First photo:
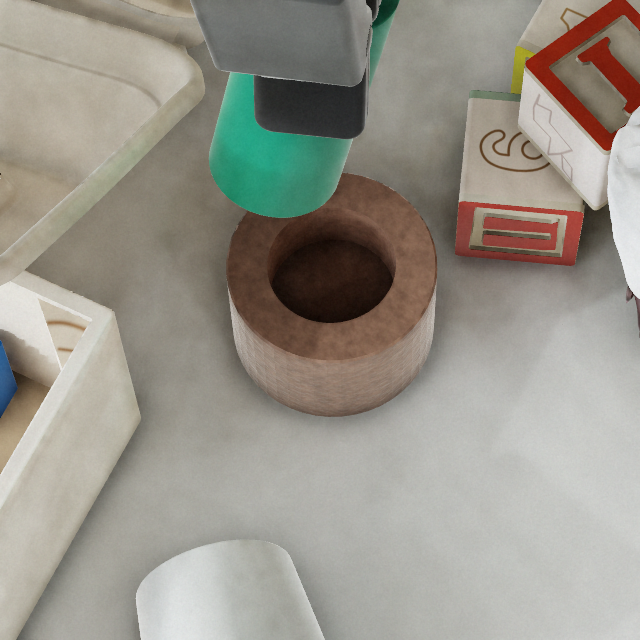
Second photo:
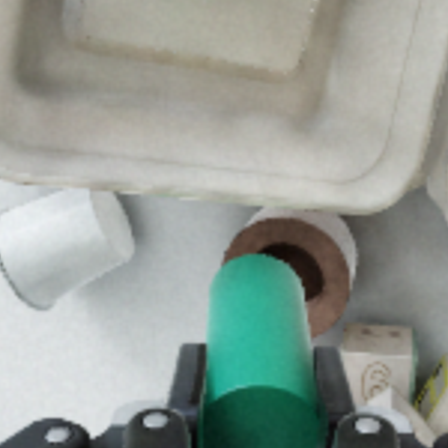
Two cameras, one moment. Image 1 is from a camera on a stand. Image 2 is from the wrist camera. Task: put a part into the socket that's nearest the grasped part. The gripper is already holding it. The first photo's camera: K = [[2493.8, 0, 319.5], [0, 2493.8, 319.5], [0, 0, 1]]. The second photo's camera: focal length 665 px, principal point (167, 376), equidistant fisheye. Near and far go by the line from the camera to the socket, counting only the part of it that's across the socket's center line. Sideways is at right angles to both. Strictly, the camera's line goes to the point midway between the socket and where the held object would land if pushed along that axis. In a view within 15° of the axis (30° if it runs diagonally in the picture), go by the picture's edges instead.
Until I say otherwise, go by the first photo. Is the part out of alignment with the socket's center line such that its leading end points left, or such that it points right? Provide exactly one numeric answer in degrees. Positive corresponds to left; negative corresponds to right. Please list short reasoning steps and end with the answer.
Leading end at (274, 165)
10 mm back along its center line: (282, 137)
If it were straight, that would be at (272, 144)
The difference has a component of 10.0 px right
At about 4.73 px/mm, that's 10.0 / 4.73 = 2.1 mm
Its back end leans asin(2.1 / 10) = 12° that way, so its leading end points left
Answer: 12
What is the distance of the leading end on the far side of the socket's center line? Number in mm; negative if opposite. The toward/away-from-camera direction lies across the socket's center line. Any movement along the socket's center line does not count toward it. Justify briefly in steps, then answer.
The first photo: leading end at (274, 165), socket at (331, 264)
The second photo: leading end at (256, 296), socket at (284, 282)
Let g be the gap along the axis, d the offset away from the first photo's camera, and s the offset to the right in the first photo
s ≈ -11.6 mm
In the first photo it looks 21.6 mm out along the axis: 0.42 g + 0.91 d + 0.02 s = 21.6
In the second photo it looks 7.7 mm out along the axis: 0.36 g - 0.54 d + 0.76 s = 7.7
Solving: g = 48.4 mm, d = 1.7 mm
Answer: 1.7
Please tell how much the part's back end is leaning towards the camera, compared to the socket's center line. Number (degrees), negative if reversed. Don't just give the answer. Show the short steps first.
Leading end at (274, 165)
10 mm back along its center line: (282, 137)
If it were straight, that would be at (272, 144)
The difference has a component of 7.5 px farther from the camera
At about 4.2 px/mm, that's 7.5 / 4.2 = 1.8 mm
Its back end leans asin(1.8 / 10) = 10° that way, so its leading end points closer to the camera
Answer: -10
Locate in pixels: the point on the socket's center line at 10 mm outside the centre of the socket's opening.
(331, 246)
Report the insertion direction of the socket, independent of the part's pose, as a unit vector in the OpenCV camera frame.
[0.02, 0.40, 0.92]
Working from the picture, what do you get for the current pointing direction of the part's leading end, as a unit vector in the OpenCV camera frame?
[-0.19, 0.56, 0.81]
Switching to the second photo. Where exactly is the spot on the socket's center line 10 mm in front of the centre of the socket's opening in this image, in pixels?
(279, 290)
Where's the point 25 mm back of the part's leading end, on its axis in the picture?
(257, 344)
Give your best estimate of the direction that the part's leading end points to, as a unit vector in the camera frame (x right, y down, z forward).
[0.10, -0.60, 0.79]
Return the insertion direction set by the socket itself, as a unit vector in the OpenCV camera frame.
[0.32, -0.44, 0.84]
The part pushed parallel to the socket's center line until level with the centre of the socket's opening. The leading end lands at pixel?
(283, 251)
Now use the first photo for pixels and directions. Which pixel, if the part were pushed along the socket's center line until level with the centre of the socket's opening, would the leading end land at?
(281, 261)
